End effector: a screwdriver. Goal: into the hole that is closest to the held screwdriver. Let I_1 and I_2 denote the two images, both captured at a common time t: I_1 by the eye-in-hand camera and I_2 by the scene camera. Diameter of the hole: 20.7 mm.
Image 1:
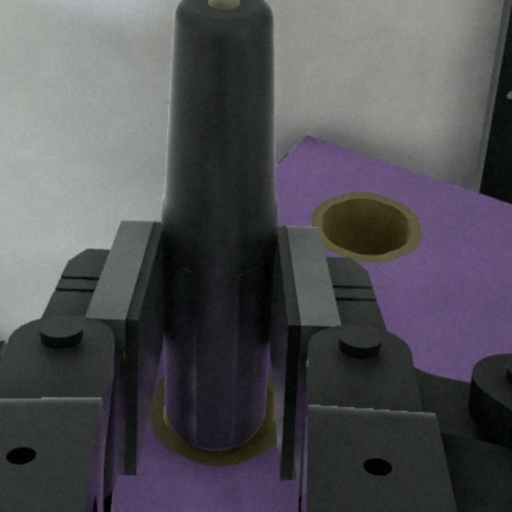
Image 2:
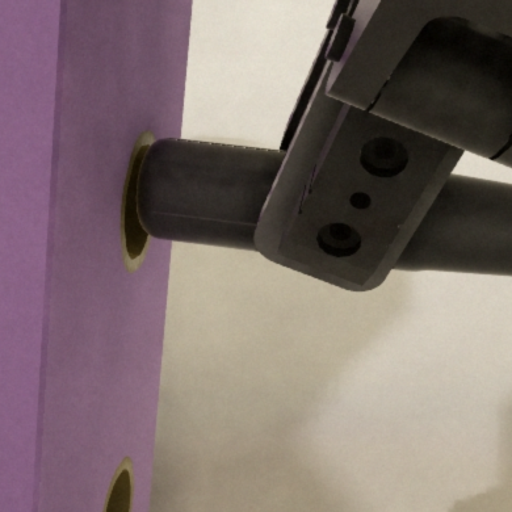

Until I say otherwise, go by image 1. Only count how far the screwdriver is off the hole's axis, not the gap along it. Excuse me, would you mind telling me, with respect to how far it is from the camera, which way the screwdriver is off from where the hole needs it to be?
Too near the camera
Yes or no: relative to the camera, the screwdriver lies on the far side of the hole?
No
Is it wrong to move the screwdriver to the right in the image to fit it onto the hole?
No
